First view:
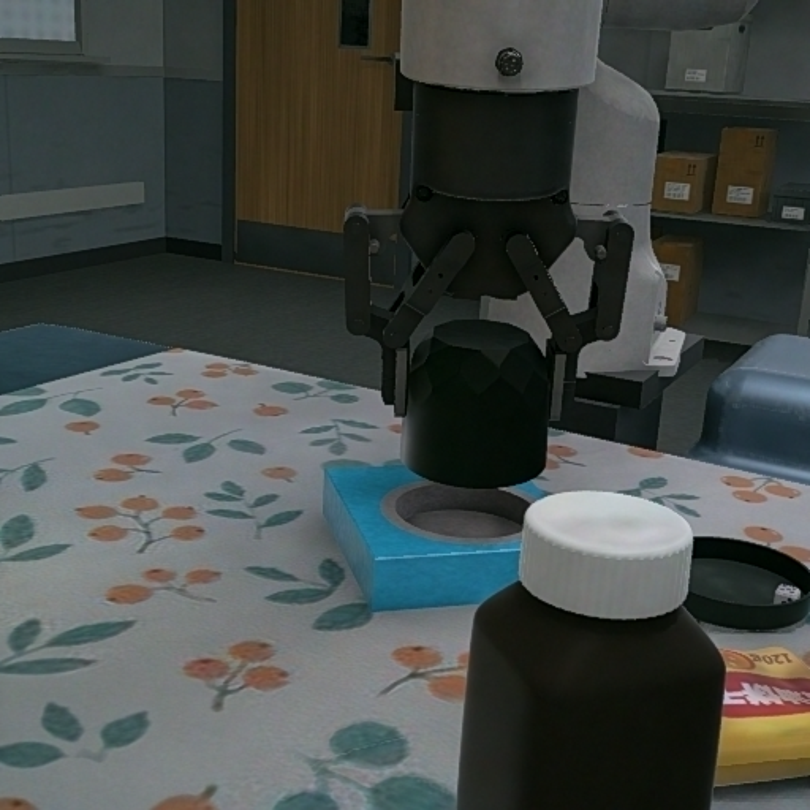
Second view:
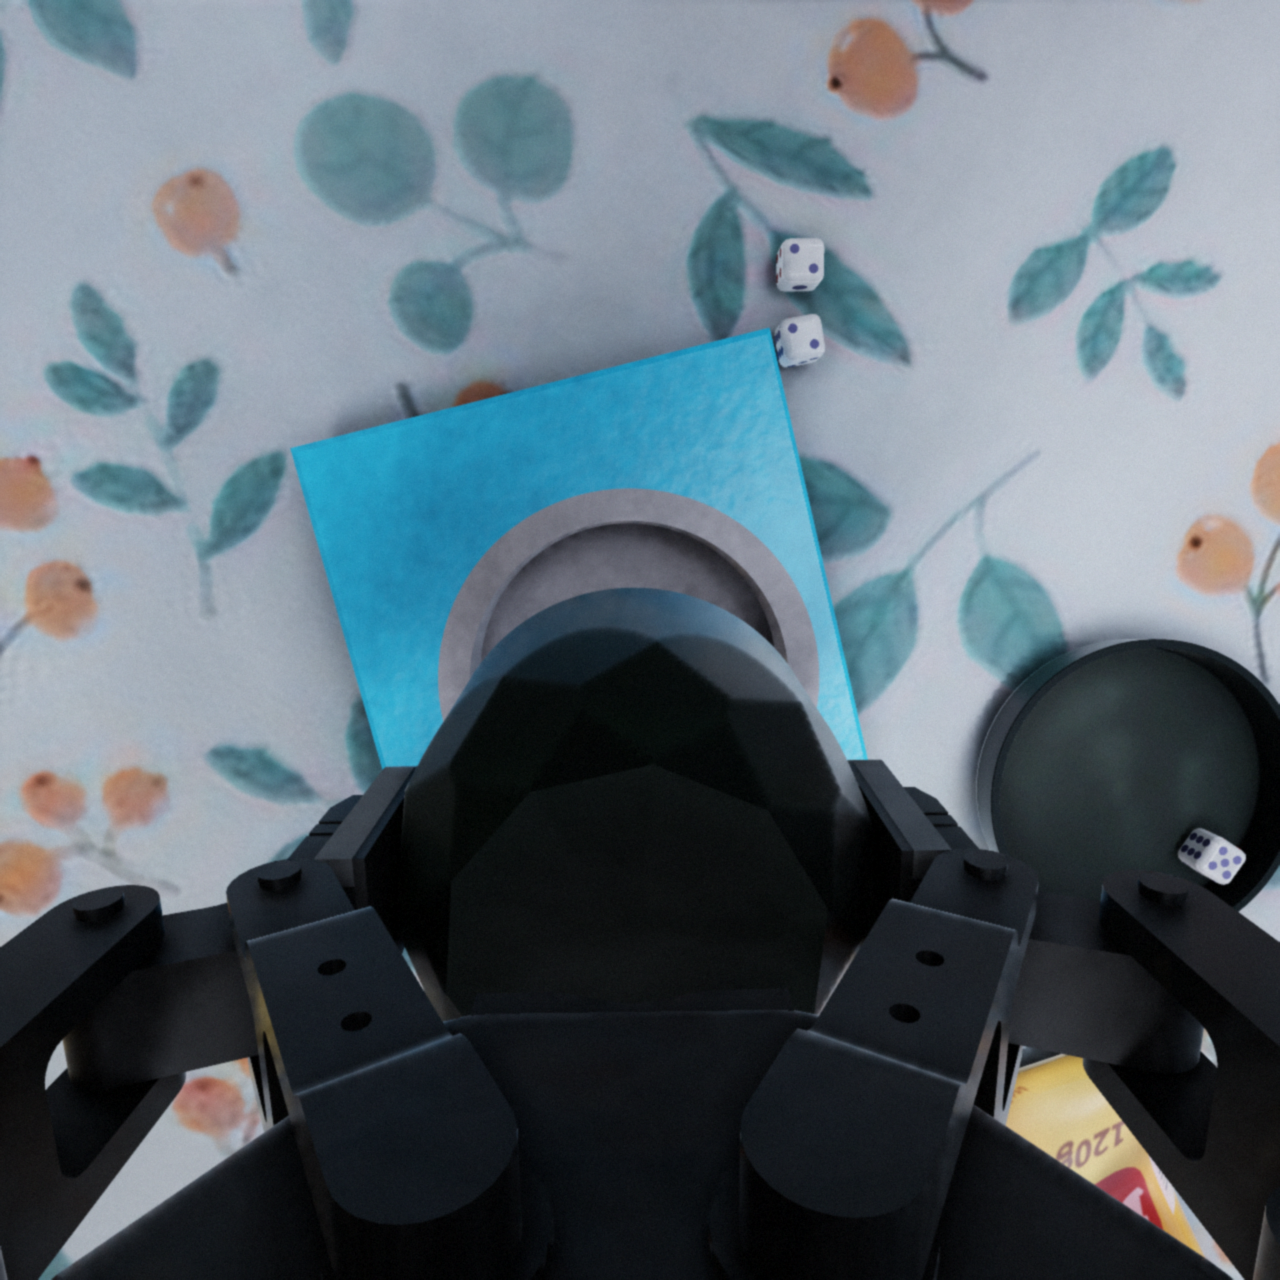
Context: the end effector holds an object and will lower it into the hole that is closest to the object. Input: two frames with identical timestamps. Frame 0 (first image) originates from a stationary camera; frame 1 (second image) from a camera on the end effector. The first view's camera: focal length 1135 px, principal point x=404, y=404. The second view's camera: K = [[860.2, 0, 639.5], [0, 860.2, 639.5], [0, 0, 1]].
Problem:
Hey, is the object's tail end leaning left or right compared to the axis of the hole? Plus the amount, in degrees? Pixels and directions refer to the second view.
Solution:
1 degree left

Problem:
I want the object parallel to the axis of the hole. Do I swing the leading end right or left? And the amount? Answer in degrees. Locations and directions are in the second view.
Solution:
1 degree left

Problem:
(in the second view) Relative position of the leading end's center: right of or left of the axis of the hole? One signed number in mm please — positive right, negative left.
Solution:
0.4

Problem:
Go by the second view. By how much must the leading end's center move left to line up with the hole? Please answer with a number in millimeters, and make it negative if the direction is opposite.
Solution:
0.4

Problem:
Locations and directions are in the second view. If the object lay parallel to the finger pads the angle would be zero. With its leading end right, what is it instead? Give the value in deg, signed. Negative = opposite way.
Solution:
0

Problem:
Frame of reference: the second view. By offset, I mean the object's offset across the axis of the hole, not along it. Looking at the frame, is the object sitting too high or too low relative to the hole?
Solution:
Too low

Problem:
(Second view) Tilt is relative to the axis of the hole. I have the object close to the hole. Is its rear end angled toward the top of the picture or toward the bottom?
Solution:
Bottom

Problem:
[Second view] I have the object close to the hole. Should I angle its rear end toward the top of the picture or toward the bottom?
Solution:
Top

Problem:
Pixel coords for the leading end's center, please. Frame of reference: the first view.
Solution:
x=472, y=456

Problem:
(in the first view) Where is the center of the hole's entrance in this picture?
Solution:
x=465, y=509

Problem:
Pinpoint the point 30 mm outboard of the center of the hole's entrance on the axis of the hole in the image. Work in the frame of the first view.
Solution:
x=469, y=457

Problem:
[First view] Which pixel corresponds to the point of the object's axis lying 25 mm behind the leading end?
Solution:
x=475, y=411

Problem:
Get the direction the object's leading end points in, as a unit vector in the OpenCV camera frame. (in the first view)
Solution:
[-0.04, 0.93, 0.37]

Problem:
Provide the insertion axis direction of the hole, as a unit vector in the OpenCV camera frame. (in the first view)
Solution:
[-0.05, 0.95, 0.29]

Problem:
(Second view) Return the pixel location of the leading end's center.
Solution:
x=634, y=774

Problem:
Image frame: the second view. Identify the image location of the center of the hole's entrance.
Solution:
x=629, y=681

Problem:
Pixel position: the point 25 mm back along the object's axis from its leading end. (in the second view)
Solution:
x=634, y=822

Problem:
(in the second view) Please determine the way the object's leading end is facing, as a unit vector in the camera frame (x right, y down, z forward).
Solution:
[-0.01, -0.18, 0.98]

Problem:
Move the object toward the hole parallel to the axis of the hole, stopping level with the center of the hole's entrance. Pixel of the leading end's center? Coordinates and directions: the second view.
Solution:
x=631, y=737

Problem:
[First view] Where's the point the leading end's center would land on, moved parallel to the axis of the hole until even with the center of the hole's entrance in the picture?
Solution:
x=468, y=519

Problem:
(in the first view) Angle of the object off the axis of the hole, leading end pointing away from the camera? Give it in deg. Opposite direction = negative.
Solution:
5

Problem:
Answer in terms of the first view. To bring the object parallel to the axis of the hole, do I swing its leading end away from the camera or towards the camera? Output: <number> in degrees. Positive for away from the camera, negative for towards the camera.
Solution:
-5

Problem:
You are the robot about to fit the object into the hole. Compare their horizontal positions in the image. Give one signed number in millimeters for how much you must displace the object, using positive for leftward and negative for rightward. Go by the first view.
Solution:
+1.7 mm
